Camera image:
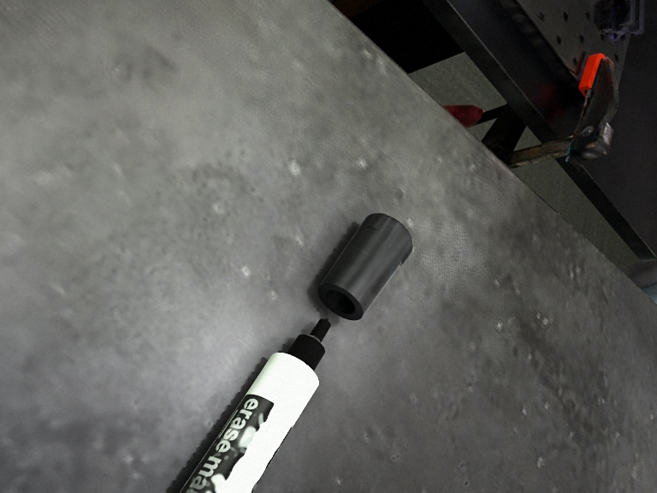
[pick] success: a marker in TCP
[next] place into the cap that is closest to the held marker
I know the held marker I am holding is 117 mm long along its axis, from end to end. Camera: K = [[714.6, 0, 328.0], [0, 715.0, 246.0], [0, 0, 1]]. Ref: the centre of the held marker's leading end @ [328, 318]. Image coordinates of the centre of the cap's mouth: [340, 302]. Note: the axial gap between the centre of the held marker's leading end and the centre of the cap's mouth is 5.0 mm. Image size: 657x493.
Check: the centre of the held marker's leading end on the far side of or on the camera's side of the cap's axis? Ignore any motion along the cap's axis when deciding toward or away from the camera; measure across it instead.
Far side
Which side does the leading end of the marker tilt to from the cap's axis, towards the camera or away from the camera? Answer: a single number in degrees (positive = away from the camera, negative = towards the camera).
+4
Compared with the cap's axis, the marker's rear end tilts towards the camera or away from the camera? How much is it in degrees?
4° towards
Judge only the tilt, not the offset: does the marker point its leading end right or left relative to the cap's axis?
Left
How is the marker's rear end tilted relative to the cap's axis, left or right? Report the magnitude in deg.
2° right
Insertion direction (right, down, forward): [0.51, -0.68, 0.53]
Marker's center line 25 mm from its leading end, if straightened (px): [283, 381]
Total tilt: 4°
